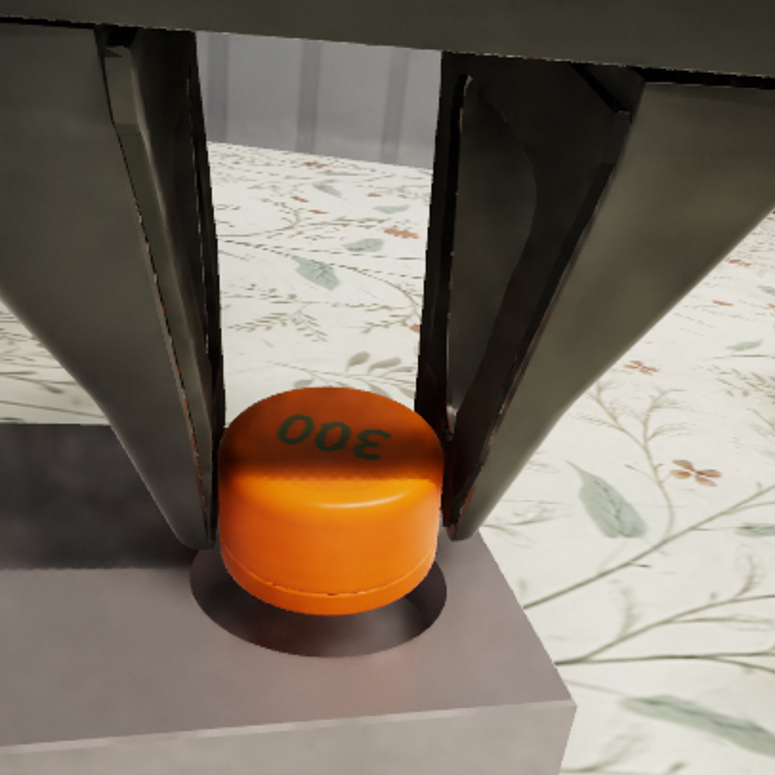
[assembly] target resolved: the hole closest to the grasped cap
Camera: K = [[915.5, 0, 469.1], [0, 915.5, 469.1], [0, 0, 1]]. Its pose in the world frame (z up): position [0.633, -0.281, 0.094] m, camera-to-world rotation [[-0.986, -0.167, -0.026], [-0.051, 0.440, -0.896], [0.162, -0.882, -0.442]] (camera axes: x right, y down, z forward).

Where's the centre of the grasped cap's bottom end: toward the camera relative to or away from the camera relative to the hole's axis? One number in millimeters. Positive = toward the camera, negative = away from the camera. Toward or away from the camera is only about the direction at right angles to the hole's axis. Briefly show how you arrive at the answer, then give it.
Bottom at (329, 540), hole at (321, 576)
Gap along the axis ≈ 5.0 mm
Pushed straight in, it lands at (326, 569)
Its miss has a component of 7.4 px away from the camera
Scale that way ≈ 3.9 px/mm
Offset = 7.4 / 3.9 = 1.9 mm
Answer: -1.9

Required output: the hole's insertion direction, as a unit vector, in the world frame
[0.00, 0.00, -1.00]

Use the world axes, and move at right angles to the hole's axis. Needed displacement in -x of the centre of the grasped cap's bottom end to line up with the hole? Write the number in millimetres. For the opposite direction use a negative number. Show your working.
Move right ≈ -0.6 mm, along [-0.99, -0.13, 0.00]
Move away from the camera ≈ -1.9 mm, along [0.13, -0.99, 0.00]
x: -0.6 × -0.99 + -1.9 × 0.13 = 0.3 mm
Answer: -0.3

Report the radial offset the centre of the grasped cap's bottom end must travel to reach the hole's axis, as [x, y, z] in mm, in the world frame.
[0.3, 2.0, 0.0]

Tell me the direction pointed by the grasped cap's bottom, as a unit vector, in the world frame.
[-0.03, -0.17, -0.99]

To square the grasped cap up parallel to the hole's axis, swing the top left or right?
right

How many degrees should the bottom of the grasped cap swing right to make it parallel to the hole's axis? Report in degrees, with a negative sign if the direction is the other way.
-3

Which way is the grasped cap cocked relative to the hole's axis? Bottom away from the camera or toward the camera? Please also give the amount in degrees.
away, 9°

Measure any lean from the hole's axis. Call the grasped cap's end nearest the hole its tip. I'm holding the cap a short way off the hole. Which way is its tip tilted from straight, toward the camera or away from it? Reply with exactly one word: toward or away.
away
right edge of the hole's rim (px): (446, 587)
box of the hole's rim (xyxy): [189, 511, 446, 657]
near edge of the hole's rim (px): (312, 657)
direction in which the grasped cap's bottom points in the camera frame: [-0.12, 0.80, 0.59]
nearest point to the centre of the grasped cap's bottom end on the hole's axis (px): (325, 547)
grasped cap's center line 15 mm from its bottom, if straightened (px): (340, 446)
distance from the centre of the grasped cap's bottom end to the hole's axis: 2.0 mm
